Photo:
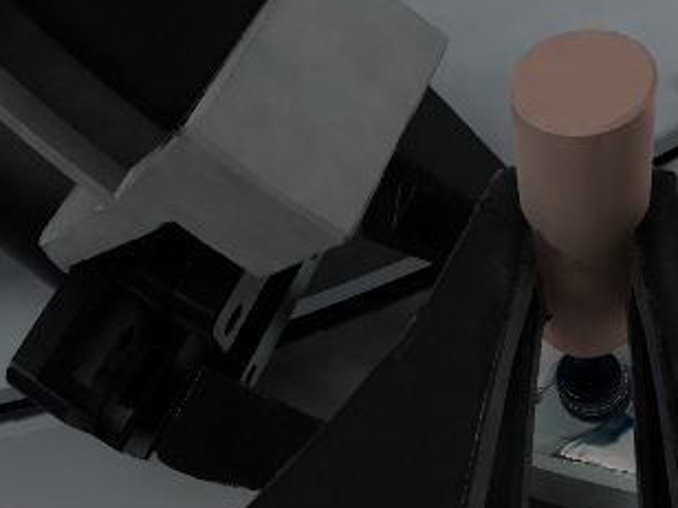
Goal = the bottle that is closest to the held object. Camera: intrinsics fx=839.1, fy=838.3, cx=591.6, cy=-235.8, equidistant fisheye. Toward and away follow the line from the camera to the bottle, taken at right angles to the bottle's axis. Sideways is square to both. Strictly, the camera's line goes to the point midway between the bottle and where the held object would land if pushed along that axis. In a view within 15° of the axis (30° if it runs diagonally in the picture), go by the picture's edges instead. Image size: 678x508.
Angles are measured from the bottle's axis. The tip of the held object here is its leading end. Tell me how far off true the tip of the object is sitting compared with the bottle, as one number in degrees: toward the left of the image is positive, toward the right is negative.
6°

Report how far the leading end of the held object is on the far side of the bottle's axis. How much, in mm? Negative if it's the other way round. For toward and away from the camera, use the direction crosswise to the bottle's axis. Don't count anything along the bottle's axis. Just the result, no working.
1.8

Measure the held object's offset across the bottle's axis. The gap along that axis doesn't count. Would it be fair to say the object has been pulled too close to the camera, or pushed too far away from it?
pushed

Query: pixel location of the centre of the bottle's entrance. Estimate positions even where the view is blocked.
(588, 373)

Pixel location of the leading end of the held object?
(587, 358)

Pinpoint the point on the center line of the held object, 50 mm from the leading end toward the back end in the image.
(585, 241)

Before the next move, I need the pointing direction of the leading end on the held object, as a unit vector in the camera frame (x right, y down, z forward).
[0.00, 0.85, 0.53]

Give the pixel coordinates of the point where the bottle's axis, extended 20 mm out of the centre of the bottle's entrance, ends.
(572, 339)

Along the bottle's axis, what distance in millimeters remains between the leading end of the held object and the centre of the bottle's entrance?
2.8 mm

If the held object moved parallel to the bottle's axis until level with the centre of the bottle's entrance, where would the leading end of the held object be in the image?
(589, 362)

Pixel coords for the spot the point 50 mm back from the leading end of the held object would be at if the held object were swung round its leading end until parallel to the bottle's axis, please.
(539, 243)
